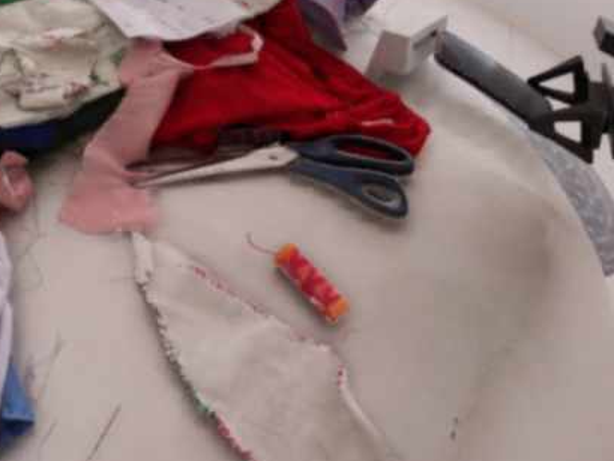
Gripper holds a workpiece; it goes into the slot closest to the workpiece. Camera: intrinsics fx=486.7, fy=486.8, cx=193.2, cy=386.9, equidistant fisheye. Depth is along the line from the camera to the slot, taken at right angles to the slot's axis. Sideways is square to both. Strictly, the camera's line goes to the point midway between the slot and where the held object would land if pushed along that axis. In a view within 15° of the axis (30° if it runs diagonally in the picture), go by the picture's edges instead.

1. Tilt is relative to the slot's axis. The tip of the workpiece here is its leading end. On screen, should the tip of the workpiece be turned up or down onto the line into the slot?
down
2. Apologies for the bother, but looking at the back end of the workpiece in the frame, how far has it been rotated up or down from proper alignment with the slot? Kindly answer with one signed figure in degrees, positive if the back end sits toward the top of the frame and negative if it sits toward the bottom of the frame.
-13°
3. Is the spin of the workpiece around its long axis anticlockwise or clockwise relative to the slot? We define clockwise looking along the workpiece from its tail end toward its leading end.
Anticlockwise
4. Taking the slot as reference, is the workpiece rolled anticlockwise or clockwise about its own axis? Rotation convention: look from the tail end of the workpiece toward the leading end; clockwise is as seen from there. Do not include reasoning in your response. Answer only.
Anticlockwise
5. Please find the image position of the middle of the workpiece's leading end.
[436, 43]
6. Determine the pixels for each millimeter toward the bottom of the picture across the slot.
0.8
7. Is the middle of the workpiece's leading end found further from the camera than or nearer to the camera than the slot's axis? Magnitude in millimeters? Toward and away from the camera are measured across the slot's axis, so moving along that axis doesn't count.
Can't tell exactly from this view: somewhere between 20 mm nearer and 6 mm further. A closer look or another angle would help.
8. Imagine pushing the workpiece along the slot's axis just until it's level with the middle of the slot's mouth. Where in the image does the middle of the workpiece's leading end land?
[425, 40]
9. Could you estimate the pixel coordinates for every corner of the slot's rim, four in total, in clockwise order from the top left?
[413, 44], [437, 28], [436, 36], [412, 53]
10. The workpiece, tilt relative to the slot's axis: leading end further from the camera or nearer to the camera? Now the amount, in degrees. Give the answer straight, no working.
22° nearer
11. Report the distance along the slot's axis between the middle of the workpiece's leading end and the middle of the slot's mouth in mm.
13 mm
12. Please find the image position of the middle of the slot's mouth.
[425, 40]
